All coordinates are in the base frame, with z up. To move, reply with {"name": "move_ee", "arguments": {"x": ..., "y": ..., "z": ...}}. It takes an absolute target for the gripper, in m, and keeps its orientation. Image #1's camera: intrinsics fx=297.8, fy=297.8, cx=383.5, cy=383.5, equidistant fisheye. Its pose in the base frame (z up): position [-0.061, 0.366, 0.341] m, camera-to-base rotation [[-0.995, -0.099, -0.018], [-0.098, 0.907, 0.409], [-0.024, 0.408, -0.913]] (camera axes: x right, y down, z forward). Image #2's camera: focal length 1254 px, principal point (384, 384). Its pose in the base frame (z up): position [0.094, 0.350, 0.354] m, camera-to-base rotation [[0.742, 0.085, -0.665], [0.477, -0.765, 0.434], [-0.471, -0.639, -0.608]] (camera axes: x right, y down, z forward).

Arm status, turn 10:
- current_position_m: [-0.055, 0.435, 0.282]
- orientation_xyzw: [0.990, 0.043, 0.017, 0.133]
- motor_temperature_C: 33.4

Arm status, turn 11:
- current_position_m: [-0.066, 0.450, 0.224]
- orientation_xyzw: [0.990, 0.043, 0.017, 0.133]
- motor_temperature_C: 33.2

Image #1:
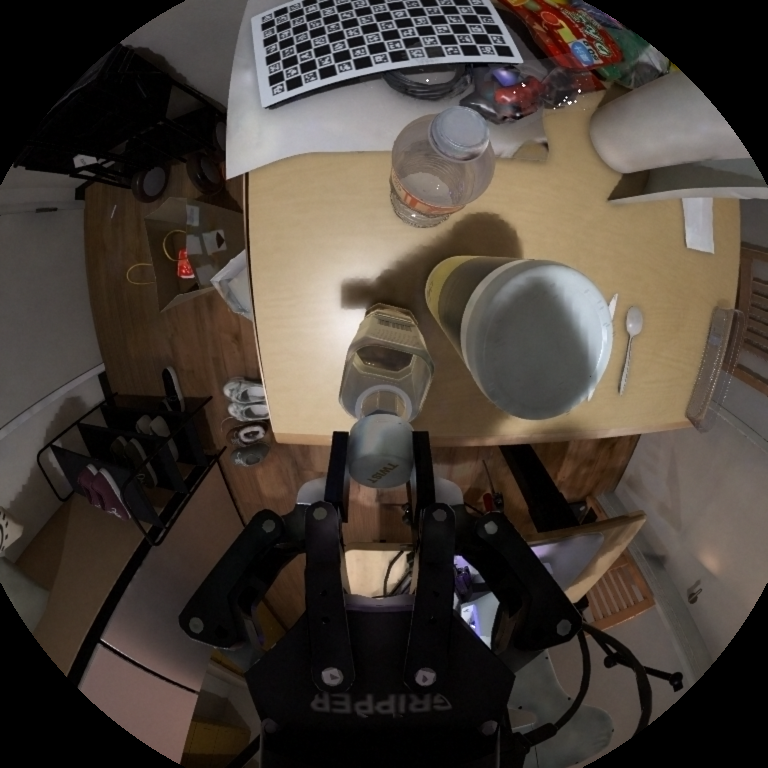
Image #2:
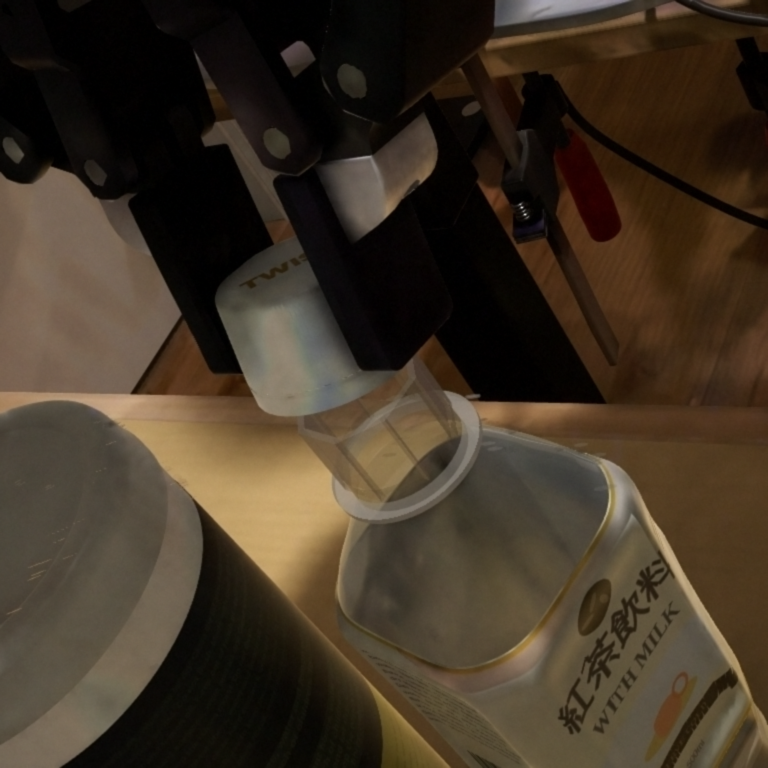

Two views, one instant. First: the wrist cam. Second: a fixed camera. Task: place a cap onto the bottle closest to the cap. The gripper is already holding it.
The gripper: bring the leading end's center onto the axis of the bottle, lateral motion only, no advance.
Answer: {"name": "move_ee", "arguments": {"x": -0.066, "y": 0.450, "z": 0.224}}

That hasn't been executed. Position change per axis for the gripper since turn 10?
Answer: [-0.011, 0.015, -0.058]
